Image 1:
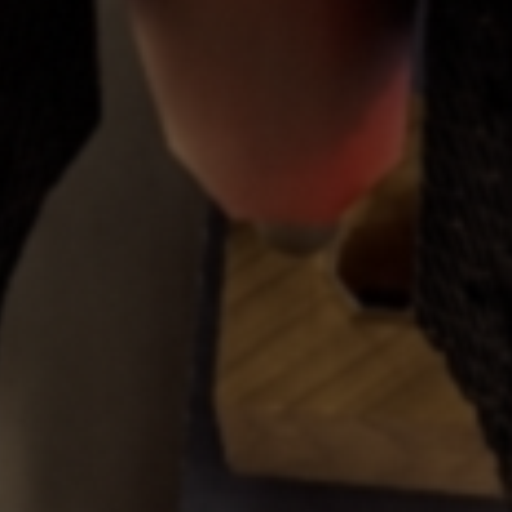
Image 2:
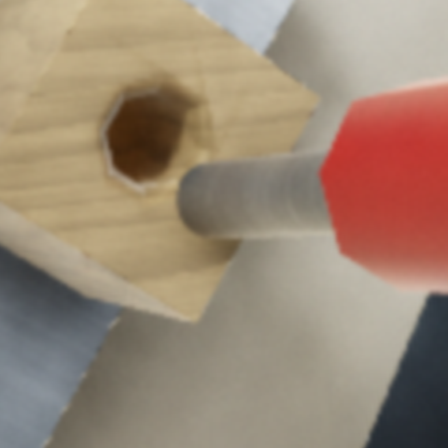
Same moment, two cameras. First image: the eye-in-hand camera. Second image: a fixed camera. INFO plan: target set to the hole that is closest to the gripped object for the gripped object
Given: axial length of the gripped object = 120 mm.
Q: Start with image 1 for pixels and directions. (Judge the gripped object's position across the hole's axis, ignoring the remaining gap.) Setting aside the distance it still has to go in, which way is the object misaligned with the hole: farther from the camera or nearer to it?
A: Farther
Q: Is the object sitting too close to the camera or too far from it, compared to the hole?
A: Too far
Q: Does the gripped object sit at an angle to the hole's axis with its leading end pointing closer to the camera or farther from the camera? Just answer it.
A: Farther
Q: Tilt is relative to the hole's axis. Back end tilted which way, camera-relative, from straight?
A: Toward the camera.
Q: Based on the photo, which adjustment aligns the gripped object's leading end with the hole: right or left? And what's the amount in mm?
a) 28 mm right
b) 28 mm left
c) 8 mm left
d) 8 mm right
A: d
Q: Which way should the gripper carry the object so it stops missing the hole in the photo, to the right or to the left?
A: It should carry it to the right.
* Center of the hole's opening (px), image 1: (386, 249)
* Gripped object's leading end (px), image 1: (297, 211)
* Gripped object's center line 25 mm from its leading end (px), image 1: (291, 150)
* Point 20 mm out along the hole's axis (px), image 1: (390, 185)
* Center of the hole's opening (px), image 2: (157, 140)
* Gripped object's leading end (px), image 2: (207, 200)
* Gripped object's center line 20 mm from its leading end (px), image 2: (296, 194)
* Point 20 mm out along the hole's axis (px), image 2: (236, 142)
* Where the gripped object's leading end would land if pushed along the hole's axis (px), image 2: (205, 200)
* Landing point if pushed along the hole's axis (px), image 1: (297, 213)
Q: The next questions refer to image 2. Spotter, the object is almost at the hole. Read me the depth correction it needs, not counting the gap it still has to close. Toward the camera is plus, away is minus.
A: +6 mm
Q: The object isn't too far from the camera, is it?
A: Yes, it is.
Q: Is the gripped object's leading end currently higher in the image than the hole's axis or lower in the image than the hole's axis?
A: Lower
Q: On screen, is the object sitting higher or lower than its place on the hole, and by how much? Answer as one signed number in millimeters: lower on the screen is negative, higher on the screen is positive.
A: -6 mm
